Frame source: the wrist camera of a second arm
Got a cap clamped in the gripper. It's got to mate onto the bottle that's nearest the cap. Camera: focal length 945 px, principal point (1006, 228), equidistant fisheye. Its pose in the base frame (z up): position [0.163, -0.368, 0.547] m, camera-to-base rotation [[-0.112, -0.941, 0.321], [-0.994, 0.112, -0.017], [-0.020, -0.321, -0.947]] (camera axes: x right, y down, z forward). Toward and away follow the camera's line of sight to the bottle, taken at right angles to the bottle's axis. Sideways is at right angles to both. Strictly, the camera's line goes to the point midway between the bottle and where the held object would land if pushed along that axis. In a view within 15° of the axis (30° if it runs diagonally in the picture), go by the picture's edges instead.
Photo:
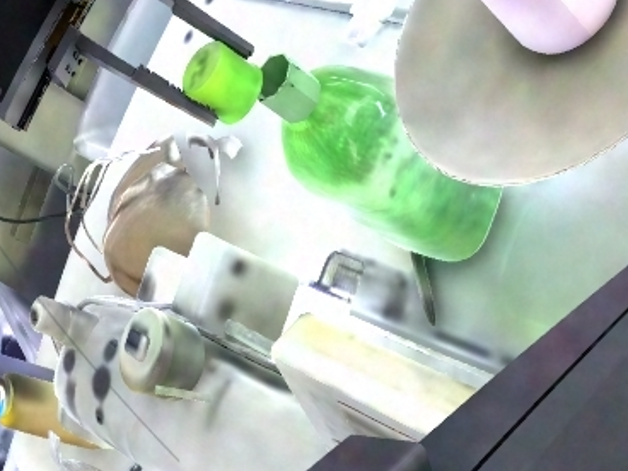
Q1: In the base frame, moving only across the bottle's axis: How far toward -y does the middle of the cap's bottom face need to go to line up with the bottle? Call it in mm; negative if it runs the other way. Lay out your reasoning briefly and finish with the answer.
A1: Move toward the bottom of the picture ≈ -18.4 mm, along [-0.85, 0.53, 0.00]
Move away from the viewer ≈ -11.5 mm, along [0.53, 0.85, 0.00]
y: -18.4 × 0.53 + -11.5 × 0.85 = -19.5 mm
Answer: 19.5
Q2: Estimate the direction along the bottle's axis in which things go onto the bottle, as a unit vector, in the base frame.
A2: [0.00, 0.00, -1.00]
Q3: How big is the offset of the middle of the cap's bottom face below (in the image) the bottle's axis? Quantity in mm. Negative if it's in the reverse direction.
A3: 18.4
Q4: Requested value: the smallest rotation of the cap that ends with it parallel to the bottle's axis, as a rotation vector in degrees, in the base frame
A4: [0, -4, 0]
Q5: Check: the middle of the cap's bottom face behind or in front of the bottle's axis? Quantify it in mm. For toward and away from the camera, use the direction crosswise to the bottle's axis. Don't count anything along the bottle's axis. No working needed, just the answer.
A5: behind, 11.5 mm
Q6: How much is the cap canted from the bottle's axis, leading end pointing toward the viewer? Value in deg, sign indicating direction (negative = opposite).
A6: 2
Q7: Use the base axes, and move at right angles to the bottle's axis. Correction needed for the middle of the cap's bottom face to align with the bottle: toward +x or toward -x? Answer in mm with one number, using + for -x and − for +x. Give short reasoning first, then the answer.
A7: Move toward the bottom of the picture ≈ -18.4 mm, along [-0.85, 0.53, 0.00]
Move away from the viewer ≈ -11.5 mm, along [0.53, 0.85, 0.00]
x: -18.4 × -0.85 + -11.5 × 0.53 = 9.5 mm
Answer: -9.5
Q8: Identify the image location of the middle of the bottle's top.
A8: (271, 76)
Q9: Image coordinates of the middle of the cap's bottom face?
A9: (240, 94)
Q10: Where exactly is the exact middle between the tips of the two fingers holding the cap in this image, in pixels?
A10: (231, 85)
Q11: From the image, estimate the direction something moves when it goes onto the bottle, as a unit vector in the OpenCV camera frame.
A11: [0.02, 0.32, 0.95]
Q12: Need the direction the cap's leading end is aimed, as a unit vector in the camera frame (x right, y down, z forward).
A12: [0.03, 0.39, 0.92]
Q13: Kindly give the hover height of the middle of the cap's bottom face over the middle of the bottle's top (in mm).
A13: 3.9 mm
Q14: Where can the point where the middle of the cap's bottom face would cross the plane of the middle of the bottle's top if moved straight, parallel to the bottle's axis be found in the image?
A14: (244, 97)
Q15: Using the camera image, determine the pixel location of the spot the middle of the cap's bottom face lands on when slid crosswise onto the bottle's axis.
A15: (267, 73)
